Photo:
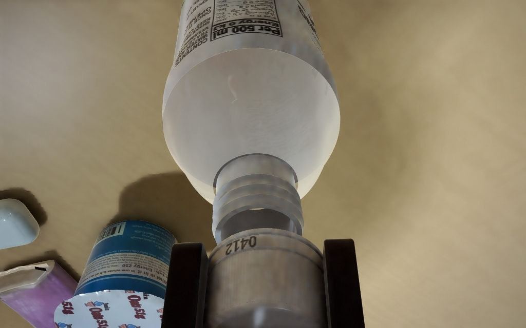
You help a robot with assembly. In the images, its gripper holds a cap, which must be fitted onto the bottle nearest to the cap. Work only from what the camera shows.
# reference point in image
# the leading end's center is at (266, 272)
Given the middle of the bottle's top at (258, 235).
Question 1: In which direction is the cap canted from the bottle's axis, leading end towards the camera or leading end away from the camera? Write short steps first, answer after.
If it were straight, the cap would be seen about 52° from end-on
It's seen about 47° from end-on
Its rear end leans 52 - 47 = 5° towards the camera, so its leading end points away from the camera
=> Away
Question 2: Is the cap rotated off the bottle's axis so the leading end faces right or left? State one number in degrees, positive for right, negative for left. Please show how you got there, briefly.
Leading end at (266, 272)
10 mm back along its center line: (266, 302)
If it were straight, that would be at (268, 304)
The difference has a component of 2.7 px left
At about 3.99 px/mm, that's 2.7 / 3.99 = 0.7 mm
Its rear end leans asin(0.7 / 10) = 4° that way, so its leading end points right
=> 4
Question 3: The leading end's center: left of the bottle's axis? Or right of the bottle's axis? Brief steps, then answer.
Leading end at (266, 272), bottle at (258, 235)
Gap along the axis ≈ 13.3 mm
Pushed straight on, it lands at (264, 235)
Its miss has a component of 5.2 px right
Scale that way ≈ 3.49 px/mm
Offset = 5.2 / 3.49 = 1.5 mm
=> Right
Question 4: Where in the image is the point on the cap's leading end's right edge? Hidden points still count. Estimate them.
(327, 271)
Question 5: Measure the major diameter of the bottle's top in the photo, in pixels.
87
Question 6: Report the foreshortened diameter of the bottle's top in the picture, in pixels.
59
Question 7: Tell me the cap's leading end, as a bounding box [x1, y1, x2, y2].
[205, 227, 327, 312]
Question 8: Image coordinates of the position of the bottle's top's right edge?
(302, 232)
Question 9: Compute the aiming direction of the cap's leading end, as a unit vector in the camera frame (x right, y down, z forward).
[0.02, -0.57, 0.82]
